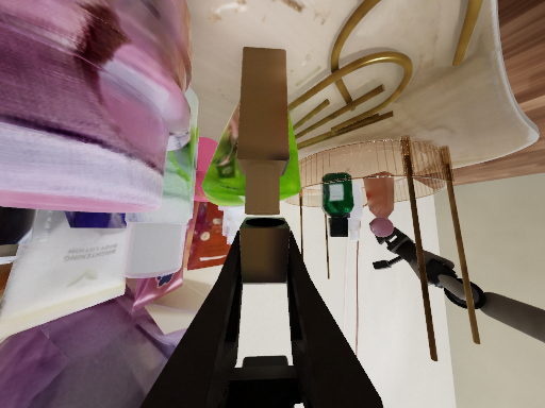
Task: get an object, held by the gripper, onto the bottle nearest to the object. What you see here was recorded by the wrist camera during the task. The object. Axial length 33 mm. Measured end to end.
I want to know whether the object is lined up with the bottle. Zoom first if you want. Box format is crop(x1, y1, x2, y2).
crop(210, 190, 320, 300)
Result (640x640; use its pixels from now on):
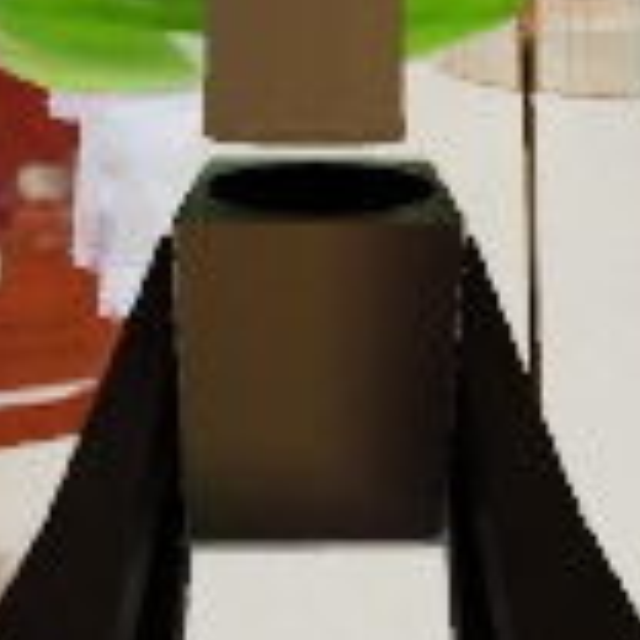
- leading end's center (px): (320, 185)
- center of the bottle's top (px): (306, 139)
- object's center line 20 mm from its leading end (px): (317, 364)
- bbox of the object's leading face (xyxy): [168, 156, 469, 224]
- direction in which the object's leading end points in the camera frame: [0.02, -0.99, -0.11]
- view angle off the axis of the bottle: 84°
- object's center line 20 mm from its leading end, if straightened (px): (318, 379)
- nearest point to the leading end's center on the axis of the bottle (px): (305, 186)
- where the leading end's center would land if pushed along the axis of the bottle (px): (320, 136)
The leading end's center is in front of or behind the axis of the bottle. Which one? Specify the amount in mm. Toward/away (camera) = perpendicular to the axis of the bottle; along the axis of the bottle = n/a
Hard to tell from this view: probably between 12.0 mm in front and 18.0 mm behind. A closer look or another angle would help.
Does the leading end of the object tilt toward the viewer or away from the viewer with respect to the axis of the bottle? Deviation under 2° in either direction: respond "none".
toward
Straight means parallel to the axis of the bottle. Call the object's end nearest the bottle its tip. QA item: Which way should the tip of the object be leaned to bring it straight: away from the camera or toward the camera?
The tip should be leaned 16° away from the camera.
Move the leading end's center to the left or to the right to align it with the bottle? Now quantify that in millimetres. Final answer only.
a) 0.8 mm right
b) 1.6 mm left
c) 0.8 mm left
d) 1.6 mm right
b
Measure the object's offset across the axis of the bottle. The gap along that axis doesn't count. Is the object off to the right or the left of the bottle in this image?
The right
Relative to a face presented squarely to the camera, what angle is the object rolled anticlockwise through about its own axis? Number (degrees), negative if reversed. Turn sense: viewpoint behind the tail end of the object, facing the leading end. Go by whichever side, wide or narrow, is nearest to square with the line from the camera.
0
